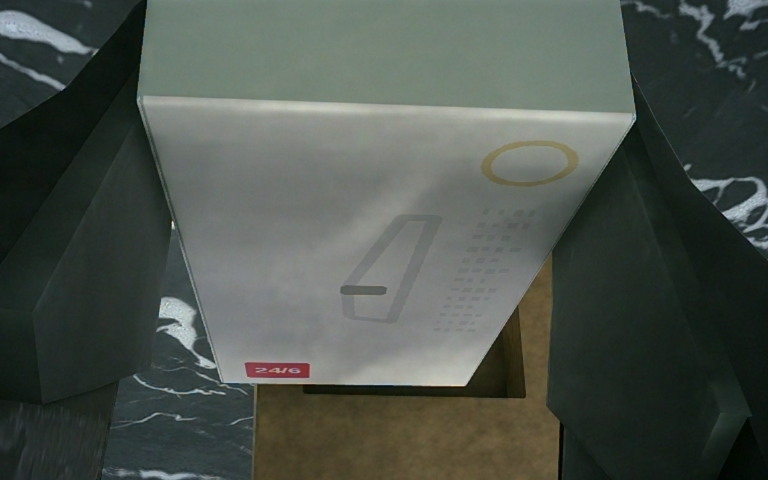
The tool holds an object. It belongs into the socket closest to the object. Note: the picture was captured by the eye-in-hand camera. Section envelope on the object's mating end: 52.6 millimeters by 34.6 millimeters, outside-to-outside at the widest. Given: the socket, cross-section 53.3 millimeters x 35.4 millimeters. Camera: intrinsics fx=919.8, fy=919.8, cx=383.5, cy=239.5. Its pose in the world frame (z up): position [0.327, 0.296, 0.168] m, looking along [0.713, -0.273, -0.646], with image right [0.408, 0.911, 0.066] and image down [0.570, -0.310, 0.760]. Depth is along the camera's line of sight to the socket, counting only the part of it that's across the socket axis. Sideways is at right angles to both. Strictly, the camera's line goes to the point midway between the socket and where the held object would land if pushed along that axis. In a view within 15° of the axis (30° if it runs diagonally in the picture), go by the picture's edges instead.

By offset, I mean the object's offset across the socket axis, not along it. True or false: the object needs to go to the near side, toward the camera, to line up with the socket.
False
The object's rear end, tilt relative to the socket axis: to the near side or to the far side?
Near side
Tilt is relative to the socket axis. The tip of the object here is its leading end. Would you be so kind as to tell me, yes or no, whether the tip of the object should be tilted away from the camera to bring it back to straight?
No
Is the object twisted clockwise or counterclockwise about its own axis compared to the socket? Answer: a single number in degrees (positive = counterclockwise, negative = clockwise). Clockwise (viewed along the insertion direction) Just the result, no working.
0
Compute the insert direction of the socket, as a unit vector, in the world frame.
[0.82, -0.51, -0.28]
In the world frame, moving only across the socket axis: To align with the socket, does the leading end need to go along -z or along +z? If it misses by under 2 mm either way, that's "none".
-z
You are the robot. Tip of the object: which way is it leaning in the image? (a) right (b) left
a
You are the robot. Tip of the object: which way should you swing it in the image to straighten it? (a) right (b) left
b
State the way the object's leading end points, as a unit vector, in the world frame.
[0.85, -0.45, -0.29]
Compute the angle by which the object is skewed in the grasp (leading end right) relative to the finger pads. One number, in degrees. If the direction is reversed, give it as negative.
1
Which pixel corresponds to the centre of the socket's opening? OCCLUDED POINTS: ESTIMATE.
(413, 324)
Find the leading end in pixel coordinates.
(345, 308)
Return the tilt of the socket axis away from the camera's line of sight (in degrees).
22 degrees
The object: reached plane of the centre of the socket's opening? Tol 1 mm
No
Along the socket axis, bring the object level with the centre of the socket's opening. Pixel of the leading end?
(337, 333)
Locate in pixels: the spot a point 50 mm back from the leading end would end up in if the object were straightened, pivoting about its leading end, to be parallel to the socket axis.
(376, 209)
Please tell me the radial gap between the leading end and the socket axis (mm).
18.7 mm
